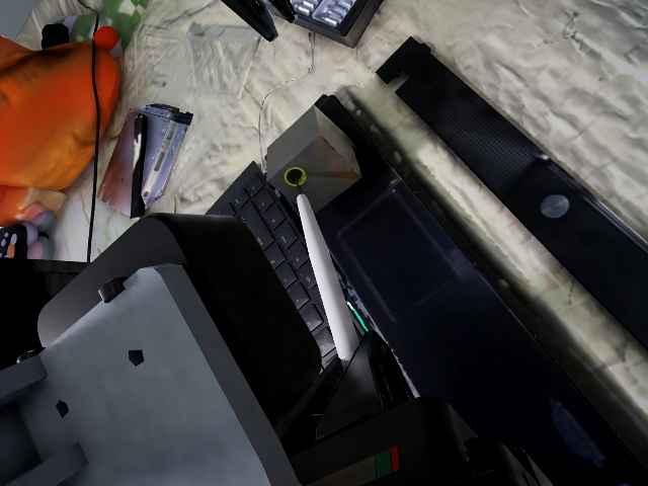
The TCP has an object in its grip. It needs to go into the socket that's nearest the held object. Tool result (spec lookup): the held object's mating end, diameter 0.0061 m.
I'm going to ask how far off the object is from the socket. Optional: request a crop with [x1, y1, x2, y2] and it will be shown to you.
[240, 130, 350, 240]
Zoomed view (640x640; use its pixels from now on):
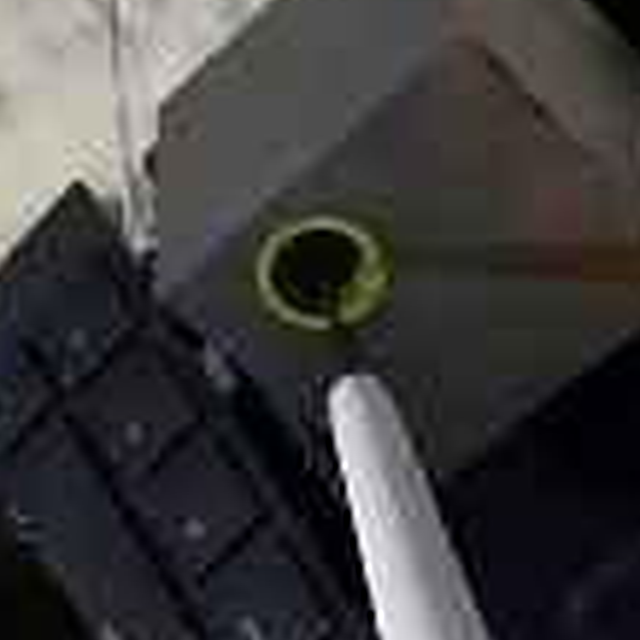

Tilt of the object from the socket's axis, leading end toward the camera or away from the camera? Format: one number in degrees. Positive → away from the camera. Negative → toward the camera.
-9

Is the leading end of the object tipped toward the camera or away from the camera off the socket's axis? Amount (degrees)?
Toward, 9°

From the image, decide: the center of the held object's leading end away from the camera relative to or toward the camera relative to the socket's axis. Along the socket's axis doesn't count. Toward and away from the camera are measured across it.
Toward

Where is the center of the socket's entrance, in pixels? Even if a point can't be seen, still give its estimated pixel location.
[320, 273]

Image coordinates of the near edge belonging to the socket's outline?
[316, 228]

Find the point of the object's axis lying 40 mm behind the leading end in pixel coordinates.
[403, 542]

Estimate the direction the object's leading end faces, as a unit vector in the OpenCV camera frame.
[-0.25, -0.76, 0.59]

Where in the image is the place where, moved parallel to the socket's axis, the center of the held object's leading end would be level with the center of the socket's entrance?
[317, 260]

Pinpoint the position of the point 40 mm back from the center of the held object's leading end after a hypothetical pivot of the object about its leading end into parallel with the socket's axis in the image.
[338, 505]

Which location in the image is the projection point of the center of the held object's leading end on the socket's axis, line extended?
[321, 281]
